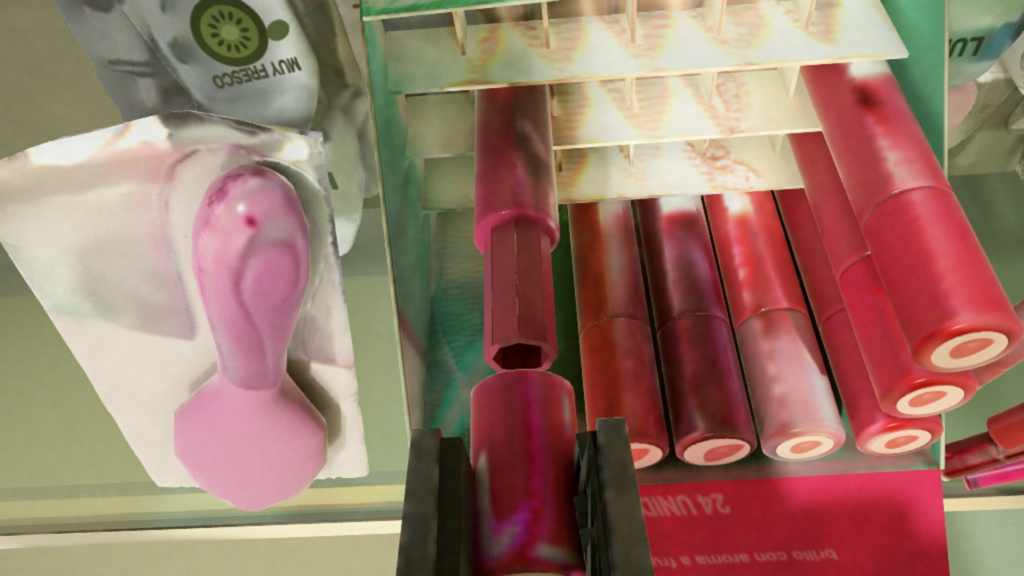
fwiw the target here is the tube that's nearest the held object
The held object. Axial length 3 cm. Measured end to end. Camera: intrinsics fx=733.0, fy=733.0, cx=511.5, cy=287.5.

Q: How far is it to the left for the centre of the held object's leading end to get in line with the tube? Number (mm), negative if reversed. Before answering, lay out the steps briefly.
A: Leading end at (522, 393), tube at (520, 358)
Gap along the axis ≈ 8.7 mm
Pushed straight on, it lands at (520, 347)
Its miss has a component of 0.6 px to the right
Scale that way ≈ 5.77 px/mm
Offset = 0.6 / 5.77 = 0.1 mm
=> 0.1

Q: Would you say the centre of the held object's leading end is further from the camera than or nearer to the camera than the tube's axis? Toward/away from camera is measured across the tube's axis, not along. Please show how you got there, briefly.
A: Leading end at (522, 393), tube at (520, 358)
Gap along the axis ≈ 8.7 mm
Pushed straight on, it lands at (520, 347)
Its miss has a component of 10.2 px nearer to the camera
Scale that way ≈ 2.96 px/mm
Offset = 10.2 / 2.96 = 3.4 mm
=> Nearer

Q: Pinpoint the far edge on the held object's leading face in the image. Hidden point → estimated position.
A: (523, 415)

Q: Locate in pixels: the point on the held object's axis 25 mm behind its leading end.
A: (528, 548)

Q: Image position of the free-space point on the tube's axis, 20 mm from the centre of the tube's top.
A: (524, 466)

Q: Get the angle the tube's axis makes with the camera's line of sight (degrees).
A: 60°

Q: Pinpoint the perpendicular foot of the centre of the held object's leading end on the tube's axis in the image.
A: (521, 402)
